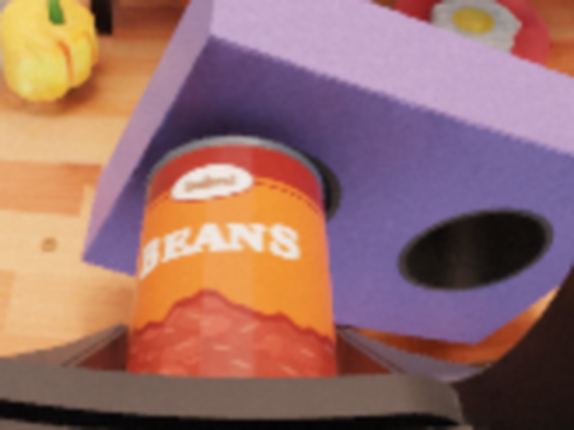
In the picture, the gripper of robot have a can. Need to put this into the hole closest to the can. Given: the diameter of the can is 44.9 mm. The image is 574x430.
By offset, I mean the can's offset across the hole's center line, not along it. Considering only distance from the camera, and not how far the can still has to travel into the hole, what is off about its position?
It is too close to the camera

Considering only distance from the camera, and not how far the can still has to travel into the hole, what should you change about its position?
Move it farther from the camera

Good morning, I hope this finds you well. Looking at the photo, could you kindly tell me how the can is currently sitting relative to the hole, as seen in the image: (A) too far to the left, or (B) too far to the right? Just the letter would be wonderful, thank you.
A

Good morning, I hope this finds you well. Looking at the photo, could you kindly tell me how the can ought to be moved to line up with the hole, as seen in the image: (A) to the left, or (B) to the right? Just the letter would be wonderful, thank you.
B

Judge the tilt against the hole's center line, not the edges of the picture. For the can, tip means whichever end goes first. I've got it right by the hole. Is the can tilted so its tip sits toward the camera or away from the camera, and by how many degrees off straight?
Tip away from the camera, 4°

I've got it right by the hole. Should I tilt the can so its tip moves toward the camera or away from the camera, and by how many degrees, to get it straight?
Tip toward the camera, 4°

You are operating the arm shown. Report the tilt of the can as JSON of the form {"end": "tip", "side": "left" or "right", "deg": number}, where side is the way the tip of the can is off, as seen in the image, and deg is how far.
{"end": "tip", "side": "left", "deg": 2}

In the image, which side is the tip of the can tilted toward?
Left

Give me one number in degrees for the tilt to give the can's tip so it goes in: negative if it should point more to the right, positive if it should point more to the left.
-2°
